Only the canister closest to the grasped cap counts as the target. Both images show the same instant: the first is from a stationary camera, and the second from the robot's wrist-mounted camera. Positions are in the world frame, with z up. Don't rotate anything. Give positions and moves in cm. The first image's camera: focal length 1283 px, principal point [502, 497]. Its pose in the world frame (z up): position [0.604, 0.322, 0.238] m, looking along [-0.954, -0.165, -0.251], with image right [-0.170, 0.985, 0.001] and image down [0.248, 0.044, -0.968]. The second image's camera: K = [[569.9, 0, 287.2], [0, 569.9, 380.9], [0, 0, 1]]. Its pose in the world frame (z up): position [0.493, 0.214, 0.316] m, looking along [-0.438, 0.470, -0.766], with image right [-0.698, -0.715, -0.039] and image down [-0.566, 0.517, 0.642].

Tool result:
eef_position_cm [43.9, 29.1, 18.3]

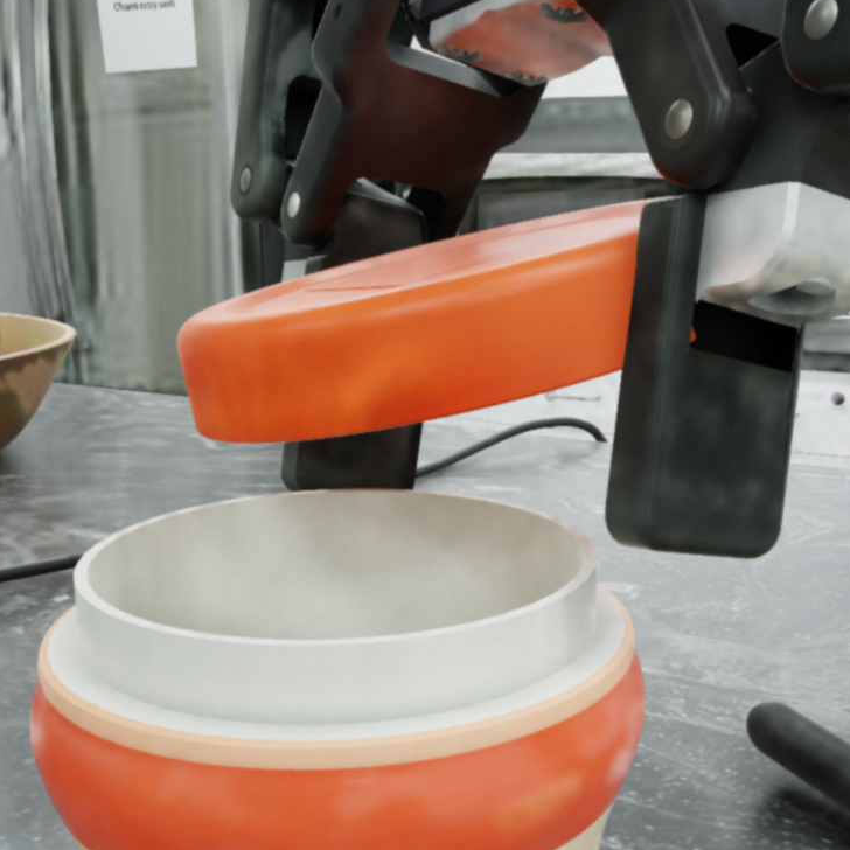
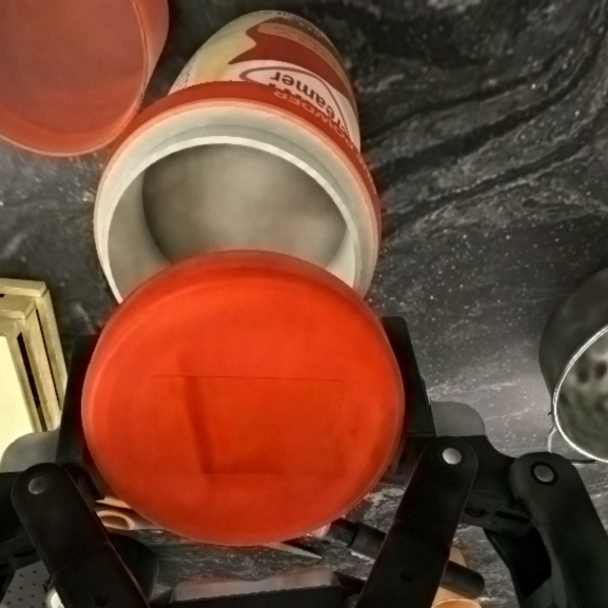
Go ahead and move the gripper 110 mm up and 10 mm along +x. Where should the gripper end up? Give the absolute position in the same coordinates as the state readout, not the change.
[44.9, 29.1, 29.3]
